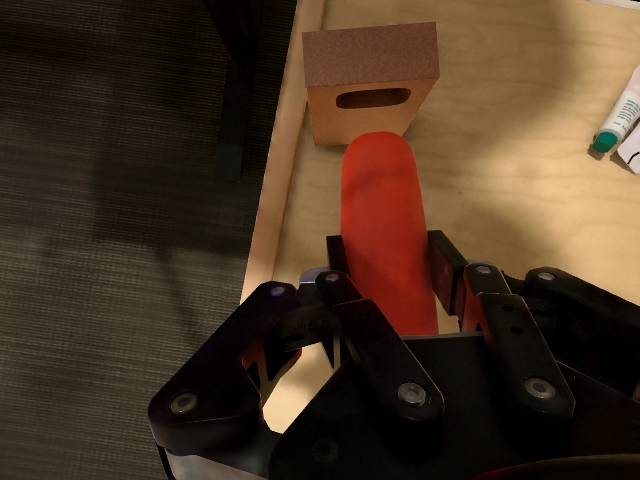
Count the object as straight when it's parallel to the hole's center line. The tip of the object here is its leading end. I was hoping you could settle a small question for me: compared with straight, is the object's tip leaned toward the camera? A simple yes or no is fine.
No
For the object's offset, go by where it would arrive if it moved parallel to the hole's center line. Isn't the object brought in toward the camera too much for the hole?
Yes
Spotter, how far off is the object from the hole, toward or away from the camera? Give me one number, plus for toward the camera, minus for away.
+2.7 mm
